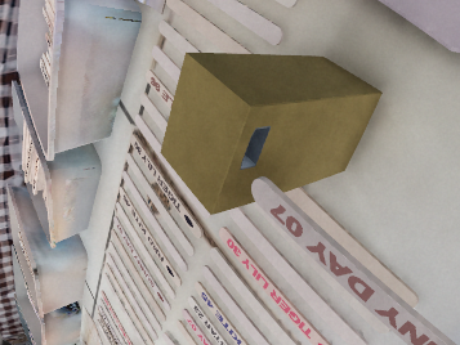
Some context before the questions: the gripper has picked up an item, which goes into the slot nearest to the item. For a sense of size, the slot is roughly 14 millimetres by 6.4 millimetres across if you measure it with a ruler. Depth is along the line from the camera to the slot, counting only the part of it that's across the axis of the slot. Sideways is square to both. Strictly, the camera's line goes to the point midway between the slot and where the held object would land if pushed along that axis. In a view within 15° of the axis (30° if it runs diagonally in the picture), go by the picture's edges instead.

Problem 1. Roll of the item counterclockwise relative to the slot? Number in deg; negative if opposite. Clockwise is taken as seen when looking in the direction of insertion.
12

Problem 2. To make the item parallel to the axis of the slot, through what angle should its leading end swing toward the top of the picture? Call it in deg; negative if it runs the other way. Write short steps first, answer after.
Leading end at [254, 182]
50 mm back along its center line: [386, 306]
If it were straight, that would be at [386, 306]
The difference has a component of 0.4 px toward the bottom of the picture
At about 4.25 px/mm, that's 0.4 / 4.25 = 0.1 mm
Its tail end leans asin(0.1 / 50) = 0° that way
So: 0

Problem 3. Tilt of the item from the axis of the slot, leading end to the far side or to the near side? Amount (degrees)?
Near side, 3 degrees
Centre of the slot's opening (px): [254, 148]
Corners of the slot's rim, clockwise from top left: [254, 129], [270, 127], [255, 165], [239, 168]
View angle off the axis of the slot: 57 degrees
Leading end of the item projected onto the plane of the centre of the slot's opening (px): [239, 168]
